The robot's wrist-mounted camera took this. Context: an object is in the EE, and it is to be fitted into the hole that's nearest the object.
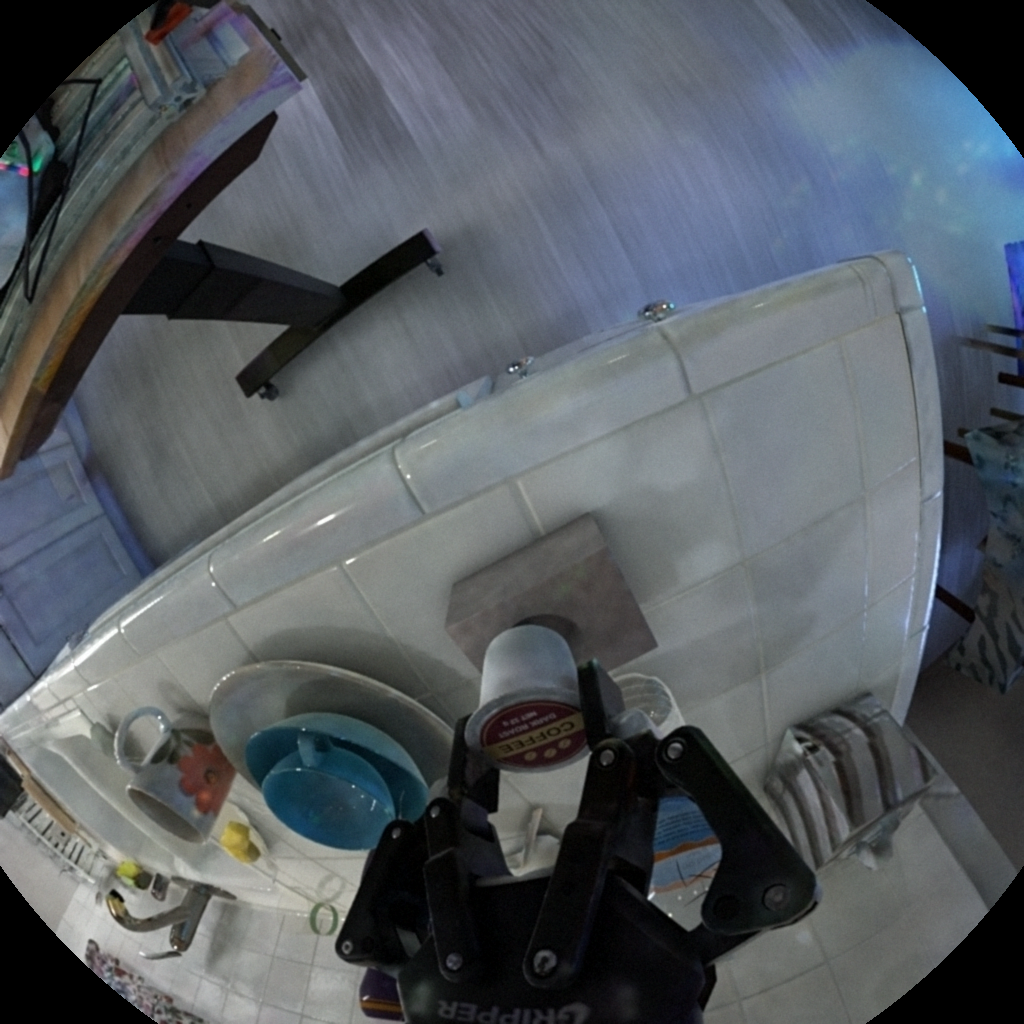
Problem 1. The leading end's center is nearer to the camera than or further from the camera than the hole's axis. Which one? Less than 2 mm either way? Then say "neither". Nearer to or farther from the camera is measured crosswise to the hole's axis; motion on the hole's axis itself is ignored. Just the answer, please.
Nearer
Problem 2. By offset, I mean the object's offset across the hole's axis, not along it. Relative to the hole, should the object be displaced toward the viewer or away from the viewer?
Away from the viewer
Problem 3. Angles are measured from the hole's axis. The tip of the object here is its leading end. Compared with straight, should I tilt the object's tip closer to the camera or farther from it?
Farther from the camera.
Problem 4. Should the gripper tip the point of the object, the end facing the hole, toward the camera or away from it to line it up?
Away from it
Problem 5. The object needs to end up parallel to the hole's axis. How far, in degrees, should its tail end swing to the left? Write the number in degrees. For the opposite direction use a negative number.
+1
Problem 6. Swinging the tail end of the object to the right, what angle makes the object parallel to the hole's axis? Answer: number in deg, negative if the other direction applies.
-1
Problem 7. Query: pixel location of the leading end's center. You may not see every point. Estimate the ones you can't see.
(527, 656)
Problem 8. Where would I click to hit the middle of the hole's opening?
(543, 648)
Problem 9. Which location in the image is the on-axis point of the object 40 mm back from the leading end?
(535, 725)
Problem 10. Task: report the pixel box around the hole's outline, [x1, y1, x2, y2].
[501, 614, 584, 678]
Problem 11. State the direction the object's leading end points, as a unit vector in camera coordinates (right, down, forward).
[-0.04, -0.37, 0.93]
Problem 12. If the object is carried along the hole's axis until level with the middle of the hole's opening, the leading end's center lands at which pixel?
(525, 630)
